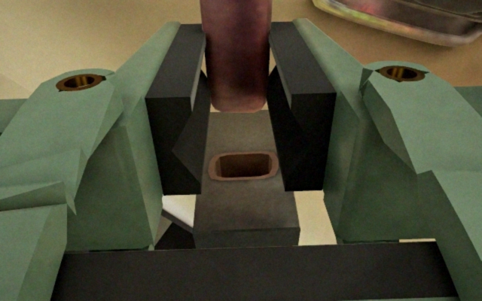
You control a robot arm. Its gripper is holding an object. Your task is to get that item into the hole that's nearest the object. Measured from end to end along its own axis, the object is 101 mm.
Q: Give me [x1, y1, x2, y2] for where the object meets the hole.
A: [90, 0, 350, 260]
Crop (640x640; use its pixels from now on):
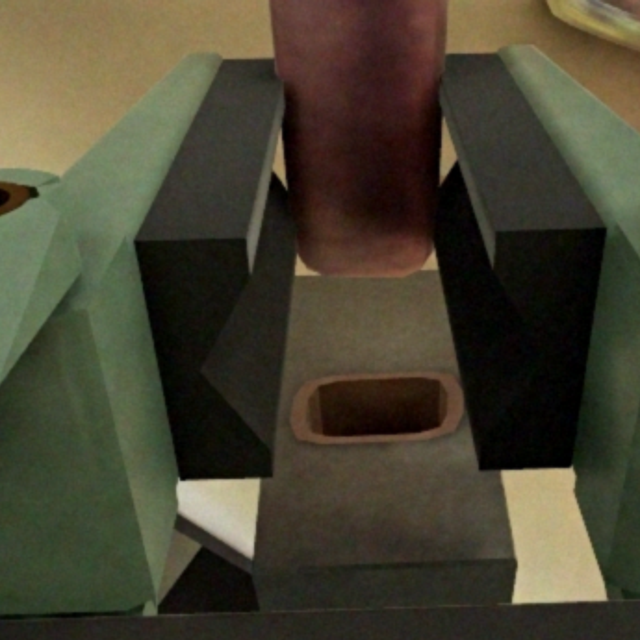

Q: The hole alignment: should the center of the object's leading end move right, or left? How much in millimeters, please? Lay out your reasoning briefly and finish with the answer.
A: Leading end at (369, 266), hole at (377, 406)
Gap along the axis ≈ 24.0 mm
Pushed straight in, it lands at (375, 393)
Its miss has a component of 1.0 px left
Scale that way ≈ 6.62 px/mm
Offset = 1.0 / 6.62 = 0.2 mm
Final answer: 0.2 mm right

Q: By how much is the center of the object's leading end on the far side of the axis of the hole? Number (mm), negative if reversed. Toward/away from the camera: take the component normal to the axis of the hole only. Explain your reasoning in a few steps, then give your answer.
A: Leading end at (369, 266), hole at (377, 406)
Gap along the axis ≈ 24.0 mm
Pushed straight in, it lands at (375, 393)
Its miss has a component of 12.4 px away from the camera
Scale that way ≈ 4.74 px/mm
Offset = 12.4 / 4.74 = 2.6 mm
Final answer: 2.6

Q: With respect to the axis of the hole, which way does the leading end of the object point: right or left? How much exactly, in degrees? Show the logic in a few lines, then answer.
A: Leading end at (369, 266)
30 mm back along its center line: (362, 42)
If it were straight, that would be at (359, 42)
The difference has a component of 3.6 px right
At about 9.31 px/mm, that's 3.6 / 9.31 = 0.4 mm
Its back end leans asin(0.4 / 30) = 1° that way, so its leading end points left
Final answer: 1° left

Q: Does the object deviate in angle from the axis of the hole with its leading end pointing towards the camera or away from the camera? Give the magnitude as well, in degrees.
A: 0°
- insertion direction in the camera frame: [0.04, 0.72, 0.69]
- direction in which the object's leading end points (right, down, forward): [0.02, 0.72, 0.70]
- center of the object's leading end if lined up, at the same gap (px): (371, 278)
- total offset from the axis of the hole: 2.6 mm
